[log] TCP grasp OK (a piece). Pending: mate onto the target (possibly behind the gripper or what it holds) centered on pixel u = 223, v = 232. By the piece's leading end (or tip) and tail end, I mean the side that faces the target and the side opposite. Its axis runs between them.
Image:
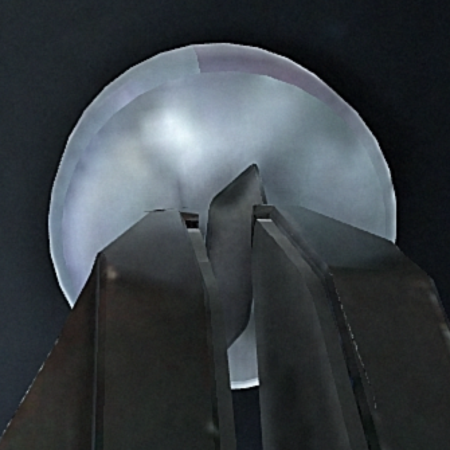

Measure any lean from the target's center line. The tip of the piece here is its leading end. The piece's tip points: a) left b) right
a

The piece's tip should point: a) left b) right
b

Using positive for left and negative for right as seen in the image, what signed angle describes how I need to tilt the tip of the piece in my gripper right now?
-6.0°

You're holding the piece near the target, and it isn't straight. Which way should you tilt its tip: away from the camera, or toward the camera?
toward
